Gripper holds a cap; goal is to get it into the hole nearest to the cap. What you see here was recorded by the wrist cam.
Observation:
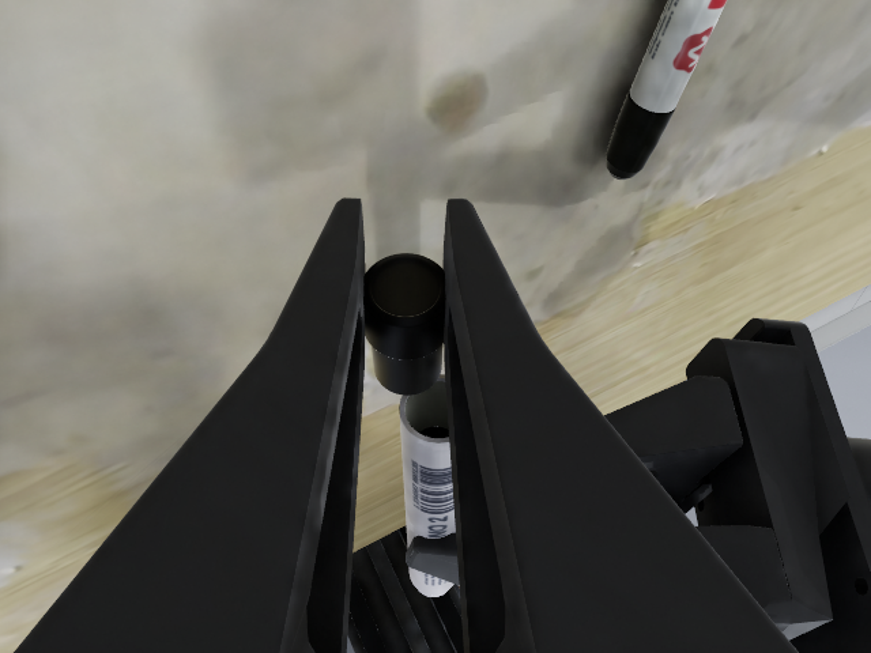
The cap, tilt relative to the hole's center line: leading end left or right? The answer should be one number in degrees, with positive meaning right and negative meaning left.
0

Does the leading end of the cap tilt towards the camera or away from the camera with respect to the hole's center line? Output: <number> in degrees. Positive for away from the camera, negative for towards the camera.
+2

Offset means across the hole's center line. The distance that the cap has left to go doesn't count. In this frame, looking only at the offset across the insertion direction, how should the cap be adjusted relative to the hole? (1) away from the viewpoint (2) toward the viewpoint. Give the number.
2
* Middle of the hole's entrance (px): (438, 407)
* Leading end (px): (407, 366)
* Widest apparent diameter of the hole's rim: 67 px
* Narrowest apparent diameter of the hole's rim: 59 px
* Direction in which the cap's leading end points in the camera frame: [-0.02, 0.53, 0.84]
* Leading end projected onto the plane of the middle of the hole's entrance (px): (408, 390)
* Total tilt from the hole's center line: 2°
